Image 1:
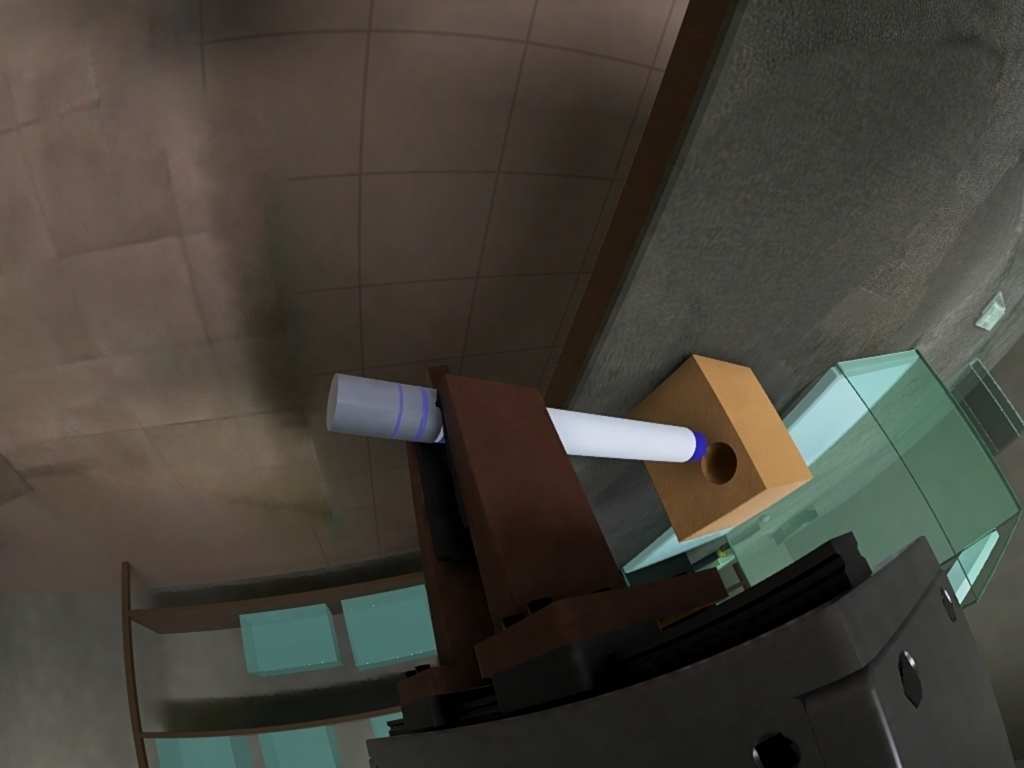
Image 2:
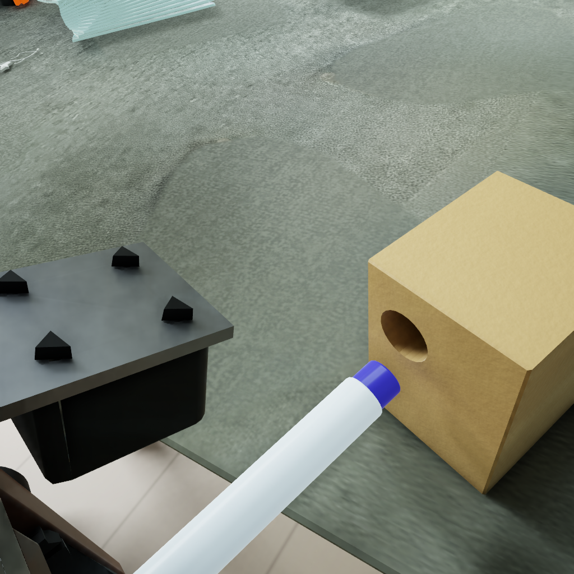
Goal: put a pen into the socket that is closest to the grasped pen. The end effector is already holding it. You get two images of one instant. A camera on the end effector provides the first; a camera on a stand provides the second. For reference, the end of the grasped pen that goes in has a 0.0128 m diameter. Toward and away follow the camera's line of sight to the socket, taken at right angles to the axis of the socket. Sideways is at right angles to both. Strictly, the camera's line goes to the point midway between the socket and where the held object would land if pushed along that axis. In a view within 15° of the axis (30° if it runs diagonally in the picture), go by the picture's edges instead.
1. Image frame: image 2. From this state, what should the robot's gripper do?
Tilt the pen's back end 4 degrees toward the top of the picture and 5 degrees nearer to the camera, pivoting on its leading end. Shift the pen 5.0 mm toward the top of the picture and 7.3 mm nearer to the camera. Then push it straight in.
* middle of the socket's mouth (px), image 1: (718, 463)
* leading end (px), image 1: (695, 446)
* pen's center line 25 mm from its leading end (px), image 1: (651, 441)
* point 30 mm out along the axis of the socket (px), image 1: (674, 467)
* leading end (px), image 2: (385, 375)
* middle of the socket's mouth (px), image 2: (403, 336)
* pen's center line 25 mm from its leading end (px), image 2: (317, 439)
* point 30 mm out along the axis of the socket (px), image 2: (317, 404)
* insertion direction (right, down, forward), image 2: [0.77, -0.51, 0.37]
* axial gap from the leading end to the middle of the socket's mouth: 7.8 mm
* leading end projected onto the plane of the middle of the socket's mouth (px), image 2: (405, 359)
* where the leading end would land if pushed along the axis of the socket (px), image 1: (706, 445)

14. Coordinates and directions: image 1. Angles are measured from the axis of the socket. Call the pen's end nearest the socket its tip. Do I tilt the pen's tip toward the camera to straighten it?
No.
